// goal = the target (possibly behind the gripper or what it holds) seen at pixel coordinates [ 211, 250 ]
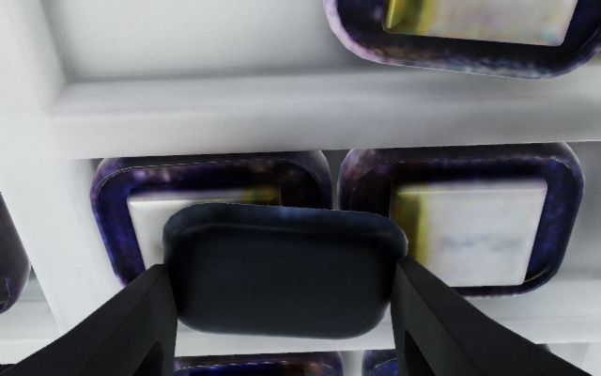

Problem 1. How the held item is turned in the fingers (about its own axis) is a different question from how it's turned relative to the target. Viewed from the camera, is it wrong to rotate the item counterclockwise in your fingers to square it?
No
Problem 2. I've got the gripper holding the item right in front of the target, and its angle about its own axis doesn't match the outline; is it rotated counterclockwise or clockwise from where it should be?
It's rotated 9° clockwise from where it should be.
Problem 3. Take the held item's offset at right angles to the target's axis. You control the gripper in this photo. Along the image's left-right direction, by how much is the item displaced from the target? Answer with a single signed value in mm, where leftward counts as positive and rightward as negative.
-14.5 mm
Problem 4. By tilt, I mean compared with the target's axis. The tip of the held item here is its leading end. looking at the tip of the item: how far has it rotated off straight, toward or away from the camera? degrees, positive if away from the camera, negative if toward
-7°
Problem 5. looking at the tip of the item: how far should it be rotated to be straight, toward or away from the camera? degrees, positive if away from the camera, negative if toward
+7°
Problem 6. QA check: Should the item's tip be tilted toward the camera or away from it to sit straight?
The tip should be tilted 7° away from the camera.
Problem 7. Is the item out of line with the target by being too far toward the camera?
No
